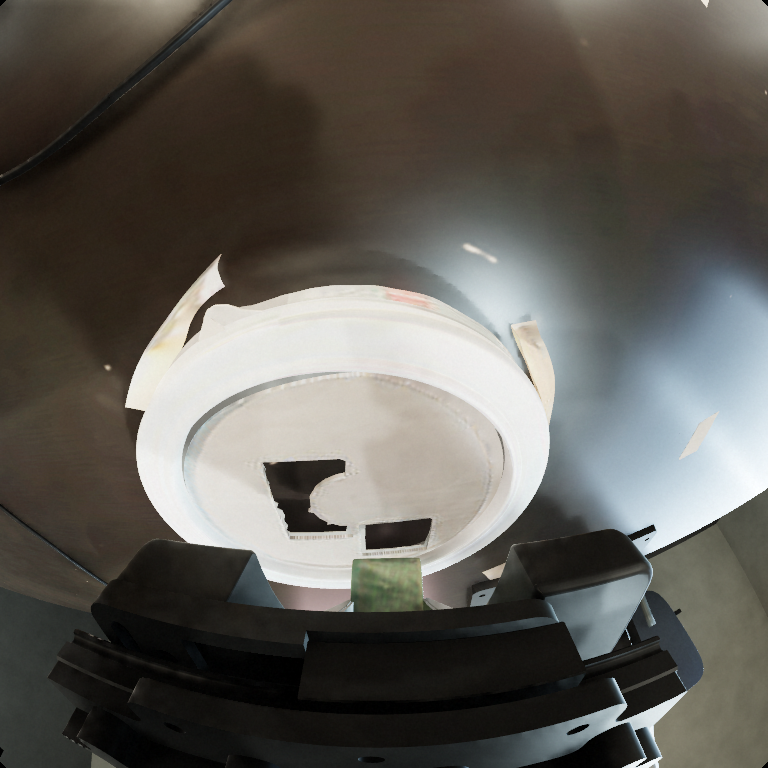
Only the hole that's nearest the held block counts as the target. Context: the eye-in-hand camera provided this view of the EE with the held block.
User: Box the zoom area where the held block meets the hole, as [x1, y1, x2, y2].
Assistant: [270, 420, 490, 640]
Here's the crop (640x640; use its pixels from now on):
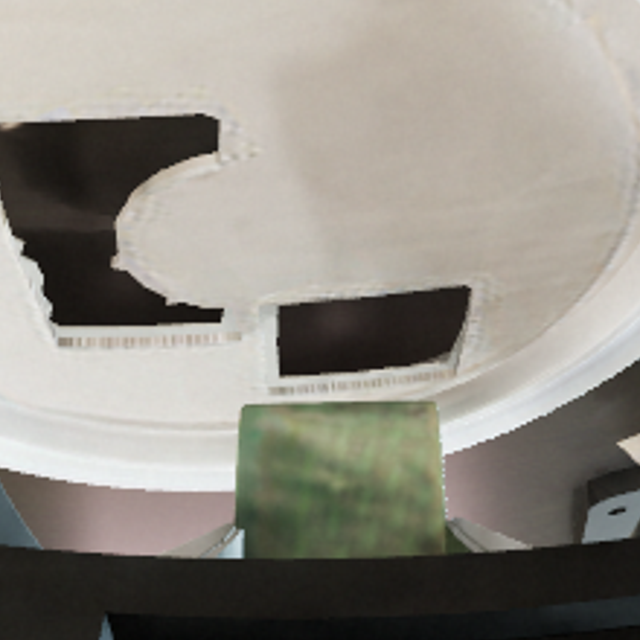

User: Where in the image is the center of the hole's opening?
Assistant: (366, 345)

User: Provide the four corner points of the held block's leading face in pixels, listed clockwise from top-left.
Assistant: (237, 399), (439, 395), (431, 455), (256, 459)

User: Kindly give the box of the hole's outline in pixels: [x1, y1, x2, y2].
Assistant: [258, 283, 476, 397]

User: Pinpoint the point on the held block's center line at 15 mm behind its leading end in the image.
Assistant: (342, 519)

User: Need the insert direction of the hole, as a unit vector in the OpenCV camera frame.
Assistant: [-0.11, -0.59, 0.80]

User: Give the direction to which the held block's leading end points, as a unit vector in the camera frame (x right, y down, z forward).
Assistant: [-0.01, -0.67, 0.74]

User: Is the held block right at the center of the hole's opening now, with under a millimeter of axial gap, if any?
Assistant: no

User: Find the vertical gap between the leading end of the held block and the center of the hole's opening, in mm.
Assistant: 22.2

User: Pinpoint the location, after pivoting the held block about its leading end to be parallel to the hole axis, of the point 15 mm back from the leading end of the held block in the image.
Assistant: (352, 515)

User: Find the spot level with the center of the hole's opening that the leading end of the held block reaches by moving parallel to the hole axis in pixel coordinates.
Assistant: (326, 316)

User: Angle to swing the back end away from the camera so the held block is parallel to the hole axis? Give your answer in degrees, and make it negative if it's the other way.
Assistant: -5

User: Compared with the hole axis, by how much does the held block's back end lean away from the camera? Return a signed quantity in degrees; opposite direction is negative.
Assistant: 5

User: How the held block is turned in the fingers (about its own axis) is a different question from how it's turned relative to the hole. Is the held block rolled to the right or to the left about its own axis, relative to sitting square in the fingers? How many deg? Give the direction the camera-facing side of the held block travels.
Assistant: 1° left

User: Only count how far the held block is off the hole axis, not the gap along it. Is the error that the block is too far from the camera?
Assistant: No

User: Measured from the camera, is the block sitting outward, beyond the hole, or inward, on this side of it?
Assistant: Inward

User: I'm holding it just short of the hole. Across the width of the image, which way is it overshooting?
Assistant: To the left.

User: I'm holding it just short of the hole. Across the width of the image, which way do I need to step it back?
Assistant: To the right.

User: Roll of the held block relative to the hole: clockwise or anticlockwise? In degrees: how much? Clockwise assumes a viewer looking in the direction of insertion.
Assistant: 2° anticlockwise
